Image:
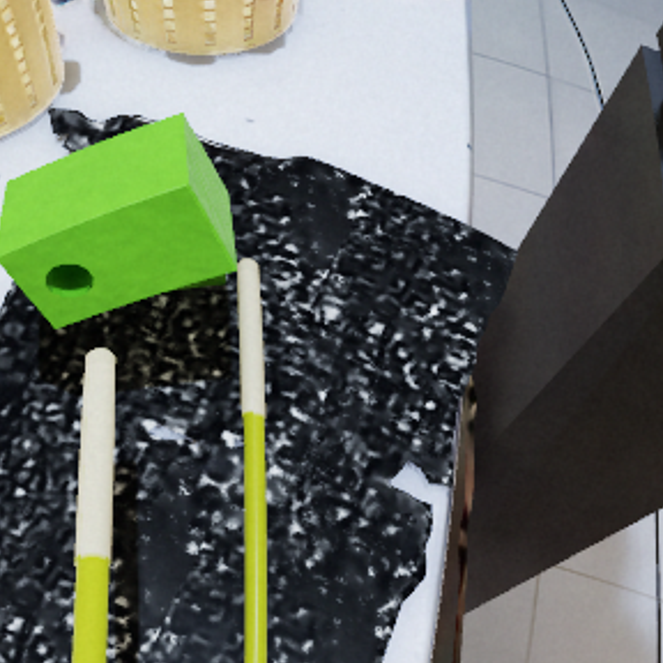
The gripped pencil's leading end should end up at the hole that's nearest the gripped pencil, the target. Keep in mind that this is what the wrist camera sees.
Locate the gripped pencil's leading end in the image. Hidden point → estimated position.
(100, 355)

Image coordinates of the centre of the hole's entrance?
(69, 281)

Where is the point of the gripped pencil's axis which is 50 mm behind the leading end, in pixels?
(94, 513)

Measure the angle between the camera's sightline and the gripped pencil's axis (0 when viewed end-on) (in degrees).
44°

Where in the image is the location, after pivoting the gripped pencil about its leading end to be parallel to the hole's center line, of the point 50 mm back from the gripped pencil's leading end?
(95, 514)

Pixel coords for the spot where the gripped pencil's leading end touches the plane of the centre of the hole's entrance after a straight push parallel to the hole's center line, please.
(103, 281)

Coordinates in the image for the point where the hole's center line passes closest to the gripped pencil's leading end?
(64, 354)

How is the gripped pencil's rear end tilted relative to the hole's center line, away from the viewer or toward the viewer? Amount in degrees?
Toward, 1°
